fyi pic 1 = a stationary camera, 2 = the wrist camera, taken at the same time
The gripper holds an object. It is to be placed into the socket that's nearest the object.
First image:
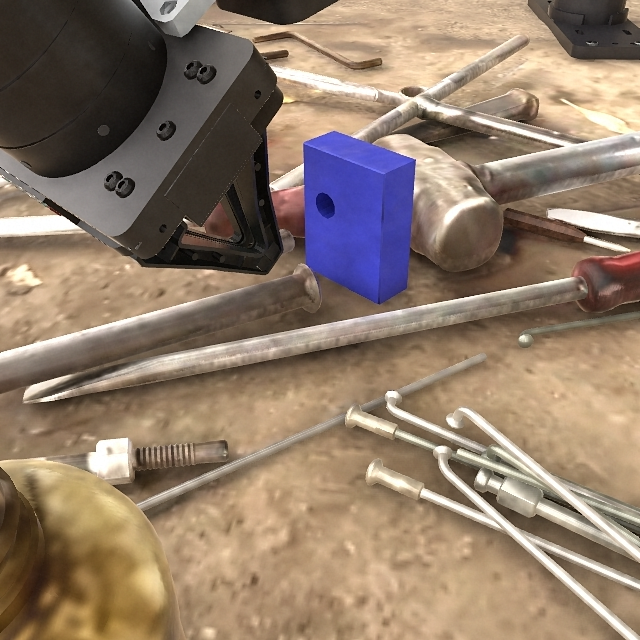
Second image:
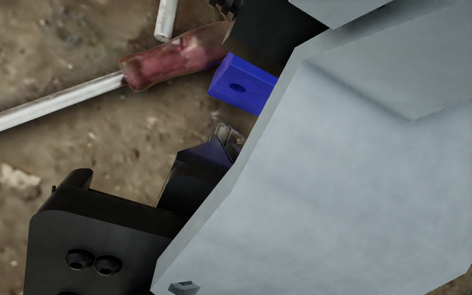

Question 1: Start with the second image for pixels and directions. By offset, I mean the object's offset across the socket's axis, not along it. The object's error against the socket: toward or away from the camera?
Away
